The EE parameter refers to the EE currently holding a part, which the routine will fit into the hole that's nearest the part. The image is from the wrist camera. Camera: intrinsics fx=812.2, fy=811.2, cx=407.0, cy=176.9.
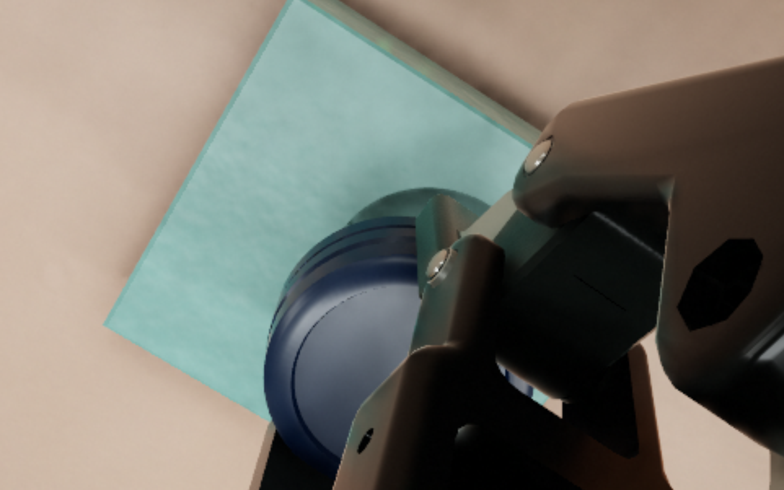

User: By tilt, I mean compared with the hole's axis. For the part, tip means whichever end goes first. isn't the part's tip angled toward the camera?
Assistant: no
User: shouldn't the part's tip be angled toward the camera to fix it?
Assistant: yes
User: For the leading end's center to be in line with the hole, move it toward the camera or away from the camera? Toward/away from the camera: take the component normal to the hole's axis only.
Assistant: away
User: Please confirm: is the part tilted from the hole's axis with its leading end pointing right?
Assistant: no
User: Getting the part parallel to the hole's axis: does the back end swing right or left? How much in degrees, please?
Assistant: left, 7 deg
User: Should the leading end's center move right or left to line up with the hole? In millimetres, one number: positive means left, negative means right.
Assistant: -5
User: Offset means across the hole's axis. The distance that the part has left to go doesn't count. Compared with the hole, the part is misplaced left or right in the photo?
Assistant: Left
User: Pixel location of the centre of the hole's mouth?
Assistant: (430, 286)
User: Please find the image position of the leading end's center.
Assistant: (396, 329)
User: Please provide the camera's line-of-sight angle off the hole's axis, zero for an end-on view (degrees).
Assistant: 27 deg
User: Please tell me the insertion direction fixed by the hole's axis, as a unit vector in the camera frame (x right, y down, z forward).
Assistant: [0.09, -0.32, 0.94]
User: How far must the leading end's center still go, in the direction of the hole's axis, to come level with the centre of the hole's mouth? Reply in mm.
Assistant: 30 mm
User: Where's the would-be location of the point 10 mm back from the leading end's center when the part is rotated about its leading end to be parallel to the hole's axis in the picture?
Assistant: (390, 357)
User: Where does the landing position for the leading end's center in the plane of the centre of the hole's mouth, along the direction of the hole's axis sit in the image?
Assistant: (410, 261)
